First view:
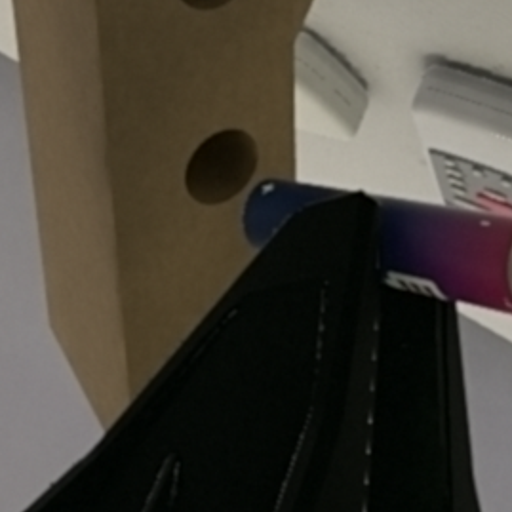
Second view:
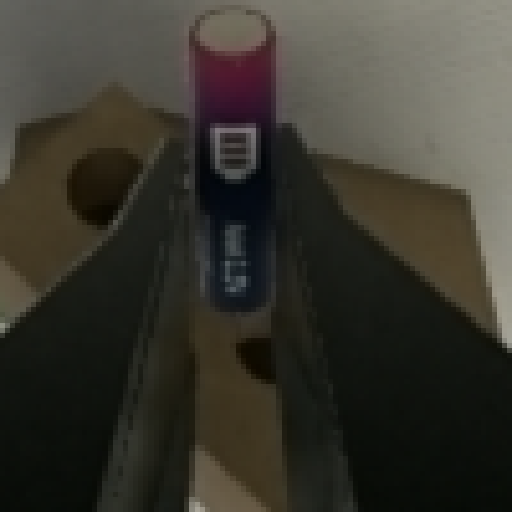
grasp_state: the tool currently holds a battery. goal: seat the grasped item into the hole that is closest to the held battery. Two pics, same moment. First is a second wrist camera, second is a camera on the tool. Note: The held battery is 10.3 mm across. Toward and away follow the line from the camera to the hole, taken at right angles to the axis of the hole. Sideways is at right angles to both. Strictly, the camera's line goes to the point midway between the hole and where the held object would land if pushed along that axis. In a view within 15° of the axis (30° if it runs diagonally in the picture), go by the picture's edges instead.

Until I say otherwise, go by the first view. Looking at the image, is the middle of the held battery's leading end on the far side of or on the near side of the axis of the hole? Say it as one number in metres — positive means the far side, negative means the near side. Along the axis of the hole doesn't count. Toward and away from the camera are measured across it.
-0.0078
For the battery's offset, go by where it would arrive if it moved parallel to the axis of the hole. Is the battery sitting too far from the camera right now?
No
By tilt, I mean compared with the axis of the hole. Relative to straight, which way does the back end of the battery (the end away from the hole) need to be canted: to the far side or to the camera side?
Far side
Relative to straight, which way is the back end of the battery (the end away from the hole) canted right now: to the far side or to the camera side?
Camera side
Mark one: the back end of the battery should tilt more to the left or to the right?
left
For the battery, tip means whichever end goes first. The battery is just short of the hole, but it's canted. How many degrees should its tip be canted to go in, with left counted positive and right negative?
-23°
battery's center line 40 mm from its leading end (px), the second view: (232, 61)
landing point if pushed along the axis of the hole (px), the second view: (227, 333)
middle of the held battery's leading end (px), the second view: (238, 293)
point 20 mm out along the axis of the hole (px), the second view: (295, 302)
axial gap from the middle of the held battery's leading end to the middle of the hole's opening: 0.0208 m
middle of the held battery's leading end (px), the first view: (261, 213)
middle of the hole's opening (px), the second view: (278, 339)
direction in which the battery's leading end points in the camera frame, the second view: [0.02, 0.79, 0.62]
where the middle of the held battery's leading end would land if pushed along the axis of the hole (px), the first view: (195, 142)
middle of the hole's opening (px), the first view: (222, 166)
